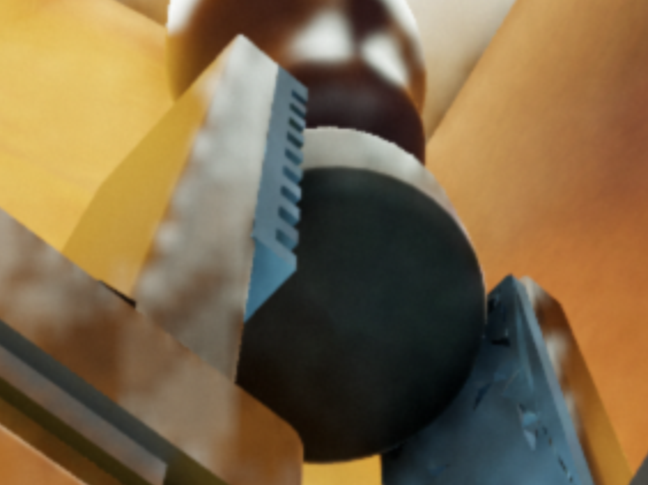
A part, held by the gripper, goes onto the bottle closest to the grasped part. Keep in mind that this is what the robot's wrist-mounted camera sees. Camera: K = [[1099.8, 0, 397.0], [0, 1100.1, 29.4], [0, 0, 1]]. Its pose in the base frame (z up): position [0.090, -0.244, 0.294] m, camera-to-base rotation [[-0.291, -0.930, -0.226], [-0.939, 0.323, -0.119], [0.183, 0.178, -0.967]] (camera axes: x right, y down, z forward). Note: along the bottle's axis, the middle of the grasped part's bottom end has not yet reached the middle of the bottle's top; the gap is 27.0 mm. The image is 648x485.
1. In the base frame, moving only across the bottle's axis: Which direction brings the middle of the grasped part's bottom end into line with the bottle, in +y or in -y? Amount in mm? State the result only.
-y, 6.1 mm
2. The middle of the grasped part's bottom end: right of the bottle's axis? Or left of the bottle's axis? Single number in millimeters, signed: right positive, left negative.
-6.1
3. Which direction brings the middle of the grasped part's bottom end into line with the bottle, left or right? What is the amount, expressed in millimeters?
Right, 6.1 mm
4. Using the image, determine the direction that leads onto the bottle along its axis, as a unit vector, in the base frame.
[0.00, 0.00, -1.00]
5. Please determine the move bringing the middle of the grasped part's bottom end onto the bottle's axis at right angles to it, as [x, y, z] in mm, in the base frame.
[0.9, -6.1, 0.0]
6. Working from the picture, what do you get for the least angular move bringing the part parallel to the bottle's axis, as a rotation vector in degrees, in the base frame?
[3, 0, 0]
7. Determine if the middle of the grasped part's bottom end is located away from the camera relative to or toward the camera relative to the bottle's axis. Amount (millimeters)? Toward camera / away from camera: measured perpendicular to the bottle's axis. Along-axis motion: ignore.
Away, 0.7 mm
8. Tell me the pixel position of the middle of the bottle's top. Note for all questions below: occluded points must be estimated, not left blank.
[339, 164]
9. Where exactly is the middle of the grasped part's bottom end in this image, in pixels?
[322, 262]
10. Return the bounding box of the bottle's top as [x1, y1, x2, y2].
[261, 88, 416, 239]
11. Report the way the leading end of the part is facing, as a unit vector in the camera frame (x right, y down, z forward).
[-0.13, -0.20, 0.97]
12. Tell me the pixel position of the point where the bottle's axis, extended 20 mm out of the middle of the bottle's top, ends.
[362, 215]
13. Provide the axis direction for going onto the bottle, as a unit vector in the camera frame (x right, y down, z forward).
[-0.18, -0.18, 0.97]
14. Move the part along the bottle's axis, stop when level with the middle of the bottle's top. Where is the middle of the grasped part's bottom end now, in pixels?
[299, 185]
